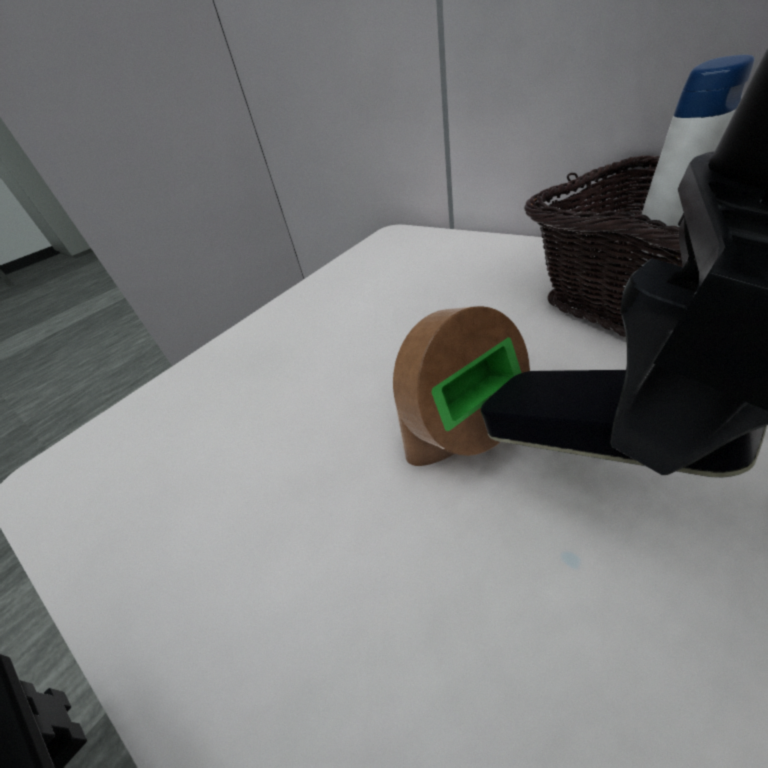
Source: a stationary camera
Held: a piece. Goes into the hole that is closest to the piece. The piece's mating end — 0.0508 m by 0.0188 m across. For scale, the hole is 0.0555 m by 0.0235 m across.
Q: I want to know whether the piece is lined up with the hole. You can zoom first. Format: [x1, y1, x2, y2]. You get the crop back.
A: [390, 260, 660, 530]
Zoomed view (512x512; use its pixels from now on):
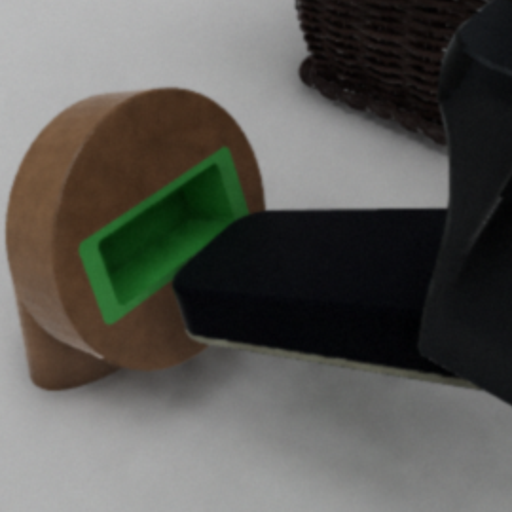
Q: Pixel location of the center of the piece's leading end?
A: (209, 271)
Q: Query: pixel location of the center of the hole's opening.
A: (170, 232)
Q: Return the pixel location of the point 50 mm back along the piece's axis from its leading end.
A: (373, 283)
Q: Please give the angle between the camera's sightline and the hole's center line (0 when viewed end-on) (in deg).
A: 45°
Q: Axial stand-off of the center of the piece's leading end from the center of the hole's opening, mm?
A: 10.7 mm
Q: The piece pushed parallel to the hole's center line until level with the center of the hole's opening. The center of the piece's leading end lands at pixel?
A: (184, 266)
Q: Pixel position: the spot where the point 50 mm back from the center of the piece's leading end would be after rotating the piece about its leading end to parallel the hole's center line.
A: (359, 302)
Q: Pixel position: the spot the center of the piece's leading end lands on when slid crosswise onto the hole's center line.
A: (194, 236)
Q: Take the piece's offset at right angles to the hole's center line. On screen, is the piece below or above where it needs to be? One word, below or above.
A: below
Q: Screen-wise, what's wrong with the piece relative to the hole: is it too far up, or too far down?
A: It's too far down on the screen.
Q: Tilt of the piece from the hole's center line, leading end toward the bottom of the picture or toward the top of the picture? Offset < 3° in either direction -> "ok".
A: down
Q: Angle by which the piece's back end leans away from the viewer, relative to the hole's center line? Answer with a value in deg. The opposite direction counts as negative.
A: 6
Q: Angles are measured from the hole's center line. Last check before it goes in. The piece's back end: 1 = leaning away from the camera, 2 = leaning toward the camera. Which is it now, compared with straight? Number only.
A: 1
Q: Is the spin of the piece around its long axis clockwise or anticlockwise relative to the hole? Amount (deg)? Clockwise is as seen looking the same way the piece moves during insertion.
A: clockwise, 1°
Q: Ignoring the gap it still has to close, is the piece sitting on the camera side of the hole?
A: No
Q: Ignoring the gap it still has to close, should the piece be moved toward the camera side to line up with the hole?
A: Yes
